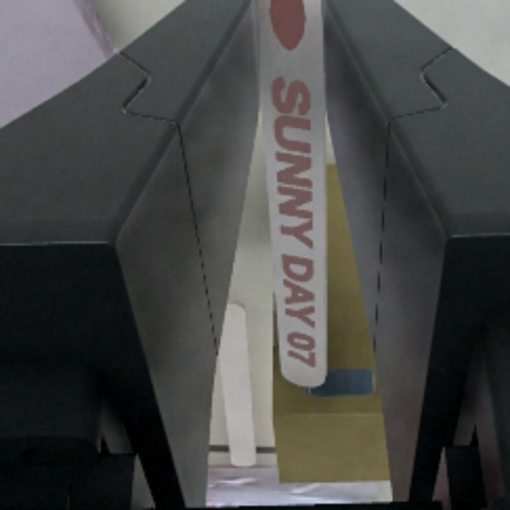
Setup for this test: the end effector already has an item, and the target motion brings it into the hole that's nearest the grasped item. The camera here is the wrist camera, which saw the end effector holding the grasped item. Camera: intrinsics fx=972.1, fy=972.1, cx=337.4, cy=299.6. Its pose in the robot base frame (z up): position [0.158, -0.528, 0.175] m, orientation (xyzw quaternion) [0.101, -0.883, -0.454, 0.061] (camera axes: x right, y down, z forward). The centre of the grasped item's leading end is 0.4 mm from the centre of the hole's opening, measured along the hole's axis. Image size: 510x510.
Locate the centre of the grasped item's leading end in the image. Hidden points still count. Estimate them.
[304, 382]
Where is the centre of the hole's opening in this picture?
[340, 382]
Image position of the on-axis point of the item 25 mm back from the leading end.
[301, 316]
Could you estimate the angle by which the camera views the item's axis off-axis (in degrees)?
31
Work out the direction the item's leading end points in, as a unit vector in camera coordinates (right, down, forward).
[-0.01, 0.59, 0.81]
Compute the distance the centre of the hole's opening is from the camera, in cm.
21.4 cm
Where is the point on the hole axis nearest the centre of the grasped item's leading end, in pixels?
[340, 381]
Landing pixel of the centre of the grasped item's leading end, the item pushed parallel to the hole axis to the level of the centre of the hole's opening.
[304, 383]
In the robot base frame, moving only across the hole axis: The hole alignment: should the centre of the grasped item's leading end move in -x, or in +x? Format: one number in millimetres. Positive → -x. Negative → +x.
7.7
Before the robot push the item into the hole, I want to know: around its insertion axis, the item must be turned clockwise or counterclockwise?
Counterclockwise
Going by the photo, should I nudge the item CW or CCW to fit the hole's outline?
Nudge it 14° CCW.
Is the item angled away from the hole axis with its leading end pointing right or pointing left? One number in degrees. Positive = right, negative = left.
-1
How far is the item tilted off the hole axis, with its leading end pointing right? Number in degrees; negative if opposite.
-1
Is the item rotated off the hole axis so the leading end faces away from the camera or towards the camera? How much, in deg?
1° towards
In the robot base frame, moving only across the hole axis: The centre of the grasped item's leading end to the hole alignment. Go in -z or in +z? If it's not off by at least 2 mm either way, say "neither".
neither
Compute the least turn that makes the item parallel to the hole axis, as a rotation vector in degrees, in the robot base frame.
[-1, 0, 0]
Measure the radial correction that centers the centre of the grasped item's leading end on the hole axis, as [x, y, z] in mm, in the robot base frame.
[-7.7, -1.9, -0.1]
